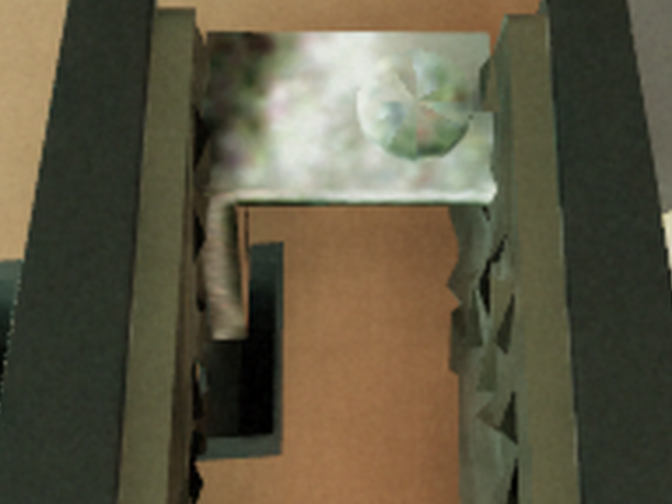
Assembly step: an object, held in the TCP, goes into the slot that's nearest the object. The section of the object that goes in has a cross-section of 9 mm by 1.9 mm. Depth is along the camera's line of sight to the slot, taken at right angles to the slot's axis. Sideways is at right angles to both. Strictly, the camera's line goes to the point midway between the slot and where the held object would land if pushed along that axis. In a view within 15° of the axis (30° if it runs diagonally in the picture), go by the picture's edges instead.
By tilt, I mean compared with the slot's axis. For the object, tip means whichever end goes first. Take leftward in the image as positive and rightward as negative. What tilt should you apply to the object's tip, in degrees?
-7°
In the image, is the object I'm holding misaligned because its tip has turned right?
No
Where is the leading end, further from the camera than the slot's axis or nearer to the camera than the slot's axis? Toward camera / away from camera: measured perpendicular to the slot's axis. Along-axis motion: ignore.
nearer
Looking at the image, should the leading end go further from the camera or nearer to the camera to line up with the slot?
further
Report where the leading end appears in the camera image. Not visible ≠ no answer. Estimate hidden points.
[233, 273]
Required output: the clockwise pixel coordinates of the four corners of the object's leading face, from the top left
[221, 203], [251, 203], [246, 346], [213, 347]
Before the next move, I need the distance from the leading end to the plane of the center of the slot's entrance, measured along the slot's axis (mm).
14.3
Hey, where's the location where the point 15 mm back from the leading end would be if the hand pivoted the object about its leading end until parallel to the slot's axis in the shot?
[189, 175]
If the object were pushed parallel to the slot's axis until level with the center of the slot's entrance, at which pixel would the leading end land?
[266, 348]
